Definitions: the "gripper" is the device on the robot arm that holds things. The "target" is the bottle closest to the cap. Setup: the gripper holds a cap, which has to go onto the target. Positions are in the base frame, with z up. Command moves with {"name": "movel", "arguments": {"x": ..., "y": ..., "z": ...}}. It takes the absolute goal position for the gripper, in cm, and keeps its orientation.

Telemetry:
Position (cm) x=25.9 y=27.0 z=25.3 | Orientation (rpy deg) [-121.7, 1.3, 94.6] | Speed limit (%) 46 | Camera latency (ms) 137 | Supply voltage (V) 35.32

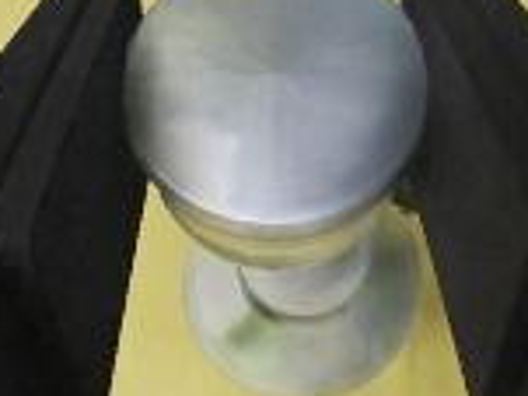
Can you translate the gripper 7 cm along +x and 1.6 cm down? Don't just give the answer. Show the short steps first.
Now at x=25.9 y=27.0 z=25.3
Move by x=7.0 y=0.0 z=-1.6
x: 25.9 + 7.0 = 32.9
y: 27.0 + 0.0 = 27.0
z: 25.3 - 1.6 = 23.7
Answer: {"name": "movel", "arguments": {"x": 32.9, "y": 27.0, "z": 23.7}}
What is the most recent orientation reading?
[-121.7, 1.3, 94.6]
